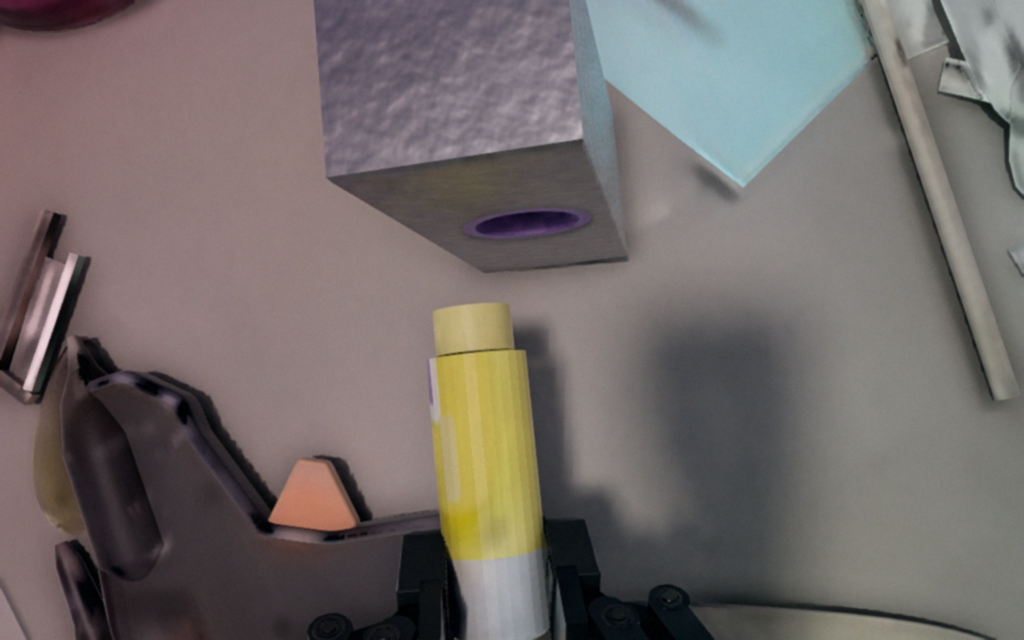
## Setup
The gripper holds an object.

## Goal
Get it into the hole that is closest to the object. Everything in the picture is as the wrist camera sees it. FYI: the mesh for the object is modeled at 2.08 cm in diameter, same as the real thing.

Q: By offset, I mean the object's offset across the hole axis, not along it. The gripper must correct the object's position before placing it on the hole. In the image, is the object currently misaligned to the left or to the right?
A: To the left

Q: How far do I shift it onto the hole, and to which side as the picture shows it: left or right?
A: 13.1 mm to the right

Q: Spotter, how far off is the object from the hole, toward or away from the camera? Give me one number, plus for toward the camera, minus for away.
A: -3.0 mm
